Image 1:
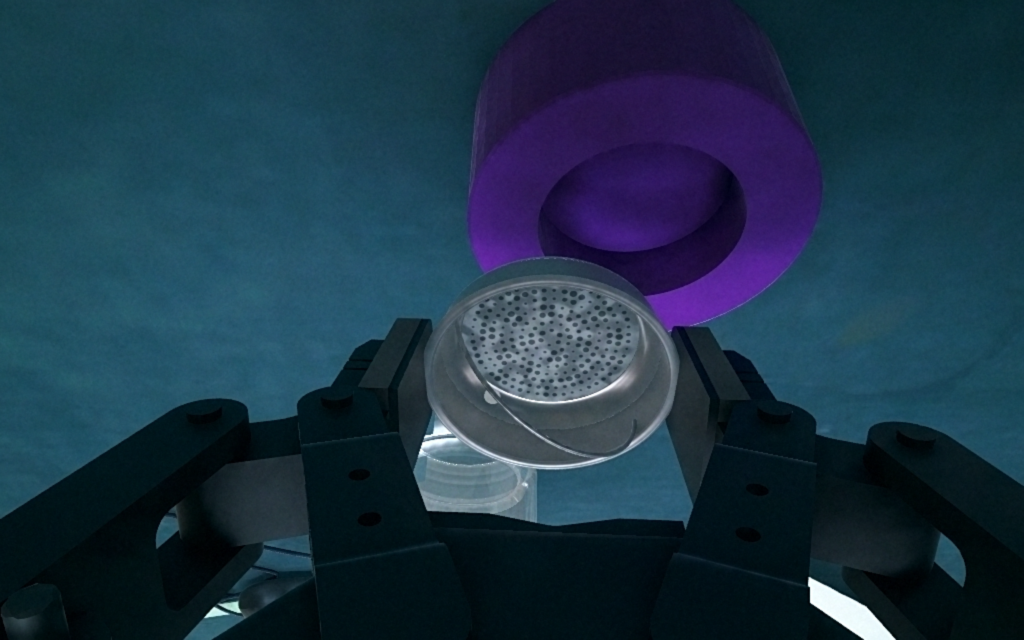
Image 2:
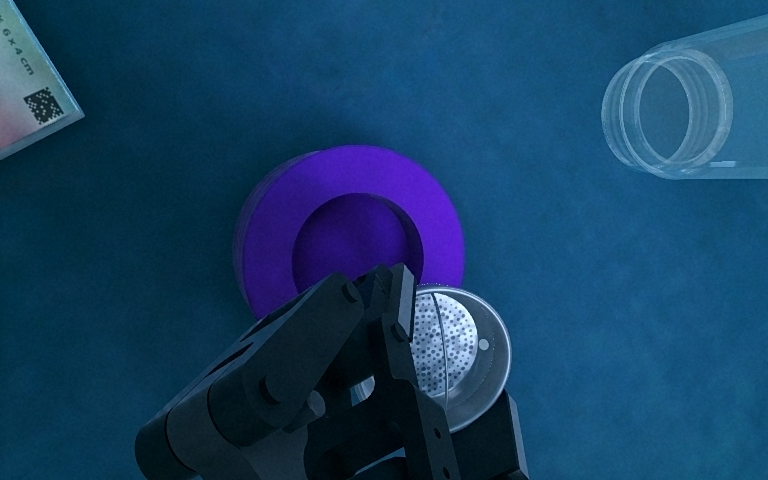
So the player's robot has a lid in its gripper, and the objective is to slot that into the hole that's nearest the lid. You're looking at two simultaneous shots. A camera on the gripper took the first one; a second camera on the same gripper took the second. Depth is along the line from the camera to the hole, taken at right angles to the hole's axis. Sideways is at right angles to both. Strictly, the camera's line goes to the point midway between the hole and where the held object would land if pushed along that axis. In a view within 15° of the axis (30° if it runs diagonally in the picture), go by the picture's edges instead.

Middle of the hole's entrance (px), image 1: (640, 227)
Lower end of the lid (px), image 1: (550, 336)
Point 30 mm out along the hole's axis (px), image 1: (653, 314)
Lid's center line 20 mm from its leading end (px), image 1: (549, 401)
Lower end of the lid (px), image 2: (423, 345)
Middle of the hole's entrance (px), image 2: (359, 261)
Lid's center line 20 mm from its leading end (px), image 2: (437, 371)
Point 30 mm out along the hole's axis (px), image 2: (383, 271)
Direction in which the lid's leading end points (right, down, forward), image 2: [-0.17, -0.24, 0.96]
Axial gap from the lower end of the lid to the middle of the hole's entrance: 42.9 mm
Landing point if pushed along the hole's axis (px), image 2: (383, 319)
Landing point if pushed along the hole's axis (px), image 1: (546, 204)

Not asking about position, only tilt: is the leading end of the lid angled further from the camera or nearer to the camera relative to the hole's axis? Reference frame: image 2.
Further

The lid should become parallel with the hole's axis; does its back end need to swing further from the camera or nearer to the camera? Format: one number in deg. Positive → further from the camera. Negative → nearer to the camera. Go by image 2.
2.5

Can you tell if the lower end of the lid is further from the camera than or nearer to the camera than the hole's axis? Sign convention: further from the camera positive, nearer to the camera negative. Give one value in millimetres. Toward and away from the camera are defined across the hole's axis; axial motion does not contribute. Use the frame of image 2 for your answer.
20.5

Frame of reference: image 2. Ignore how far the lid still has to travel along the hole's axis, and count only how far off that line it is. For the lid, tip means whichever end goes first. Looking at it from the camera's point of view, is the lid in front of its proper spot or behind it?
behind

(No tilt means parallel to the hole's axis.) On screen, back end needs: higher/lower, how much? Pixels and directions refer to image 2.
Higher, 11.8°

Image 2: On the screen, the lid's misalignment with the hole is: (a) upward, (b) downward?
(b) downward

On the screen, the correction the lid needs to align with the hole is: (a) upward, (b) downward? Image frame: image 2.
(a) upward

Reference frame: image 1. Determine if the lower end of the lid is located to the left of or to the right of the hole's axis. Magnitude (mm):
23.3 mm left

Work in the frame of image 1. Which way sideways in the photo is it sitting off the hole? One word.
left
